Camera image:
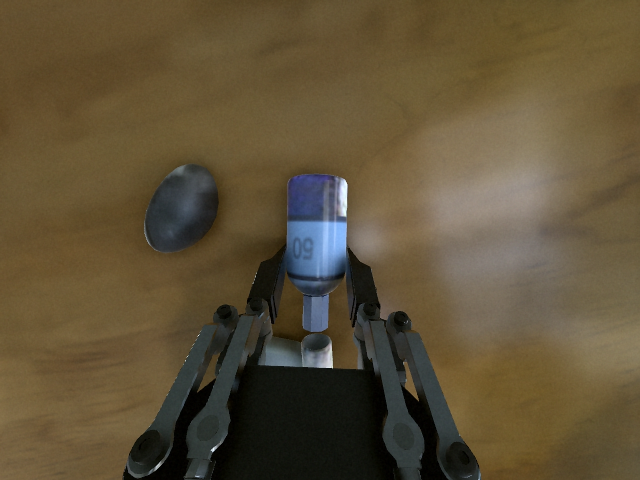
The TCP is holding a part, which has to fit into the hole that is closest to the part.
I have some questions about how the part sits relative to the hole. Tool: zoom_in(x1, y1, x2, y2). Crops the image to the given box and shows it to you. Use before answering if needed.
zoom_in(220, 220, 420, 420)
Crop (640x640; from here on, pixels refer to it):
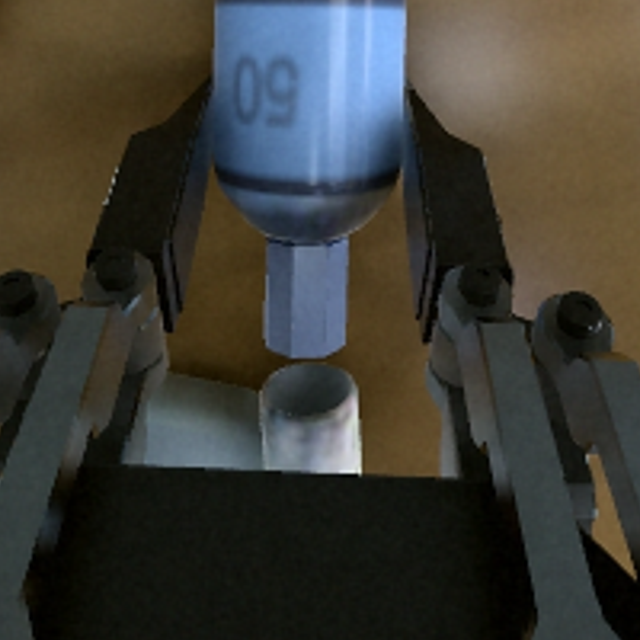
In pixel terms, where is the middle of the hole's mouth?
(308, 388)
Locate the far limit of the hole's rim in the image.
(306, 363)
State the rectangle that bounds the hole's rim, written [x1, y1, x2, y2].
[266, 363, 349, 415]
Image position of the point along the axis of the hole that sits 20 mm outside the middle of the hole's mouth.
(303, 307)
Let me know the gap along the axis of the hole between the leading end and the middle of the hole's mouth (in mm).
18 mm
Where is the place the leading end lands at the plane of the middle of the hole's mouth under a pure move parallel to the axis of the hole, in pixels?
(309, 416)
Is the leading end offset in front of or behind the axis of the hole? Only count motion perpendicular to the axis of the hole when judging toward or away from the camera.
in front
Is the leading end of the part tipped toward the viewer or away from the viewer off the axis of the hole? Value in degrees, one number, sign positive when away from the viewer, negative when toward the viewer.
-7
